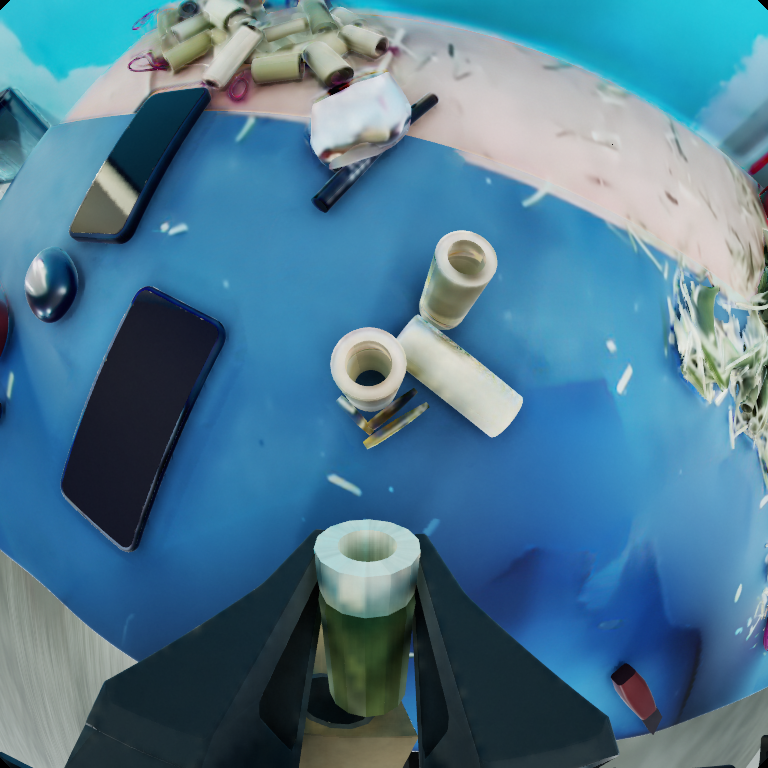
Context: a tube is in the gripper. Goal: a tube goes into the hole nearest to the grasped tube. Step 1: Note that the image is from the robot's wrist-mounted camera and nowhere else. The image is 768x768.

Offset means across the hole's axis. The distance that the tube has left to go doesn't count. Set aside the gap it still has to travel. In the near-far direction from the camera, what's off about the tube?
It's too near the camera.
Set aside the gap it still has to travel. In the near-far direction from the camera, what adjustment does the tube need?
Move it farther from the camera.
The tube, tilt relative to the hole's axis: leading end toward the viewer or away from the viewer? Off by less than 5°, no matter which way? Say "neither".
away
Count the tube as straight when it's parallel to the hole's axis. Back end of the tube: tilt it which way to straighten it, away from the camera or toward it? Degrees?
Away from the camera, 18°
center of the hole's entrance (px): (334, 699)
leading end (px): (367, 687)
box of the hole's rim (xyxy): [296, 676, 370, 723]
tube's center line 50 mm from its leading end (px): (366, 586)
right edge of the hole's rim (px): (371, 709)
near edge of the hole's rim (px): (325, 721)
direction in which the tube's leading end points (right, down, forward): [-0.02, 0.99, 0.15]
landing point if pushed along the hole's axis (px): (359, 710)
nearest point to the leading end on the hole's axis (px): (341, 676)
